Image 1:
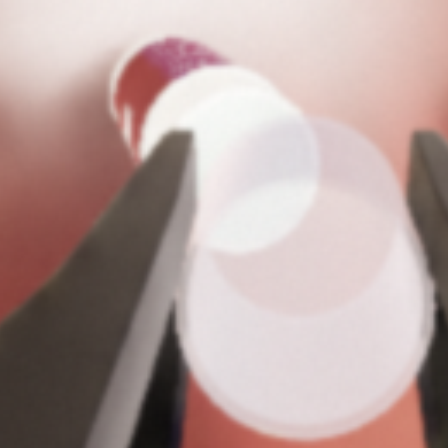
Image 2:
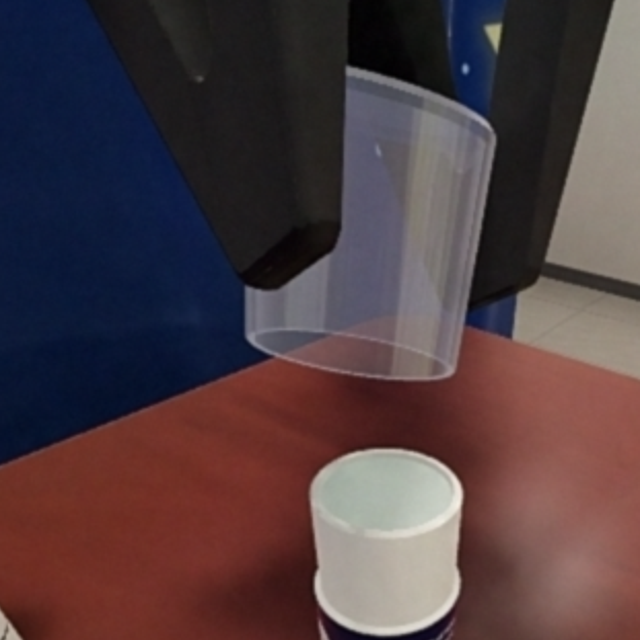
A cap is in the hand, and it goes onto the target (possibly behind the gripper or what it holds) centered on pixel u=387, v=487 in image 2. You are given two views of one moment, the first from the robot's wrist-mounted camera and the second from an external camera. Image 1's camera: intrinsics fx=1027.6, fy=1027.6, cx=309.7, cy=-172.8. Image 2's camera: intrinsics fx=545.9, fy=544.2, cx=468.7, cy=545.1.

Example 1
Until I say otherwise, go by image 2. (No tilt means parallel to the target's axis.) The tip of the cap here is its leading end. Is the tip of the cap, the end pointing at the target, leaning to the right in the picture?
No
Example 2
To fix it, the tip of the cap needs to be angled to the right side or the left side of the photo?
It needs to be angled to the right side.
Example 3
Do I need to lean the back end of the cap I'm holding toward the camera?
Yes.
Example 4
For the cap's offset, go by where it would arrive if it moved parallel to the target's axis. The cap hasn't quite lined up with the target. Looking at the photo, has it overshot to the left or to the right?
It has overshot to the left.
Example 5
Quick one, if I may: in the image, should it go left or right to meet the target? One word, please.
right
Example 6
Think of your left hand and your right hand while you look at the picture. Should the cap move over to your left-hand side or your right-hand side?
It should move over to the right-hand side.
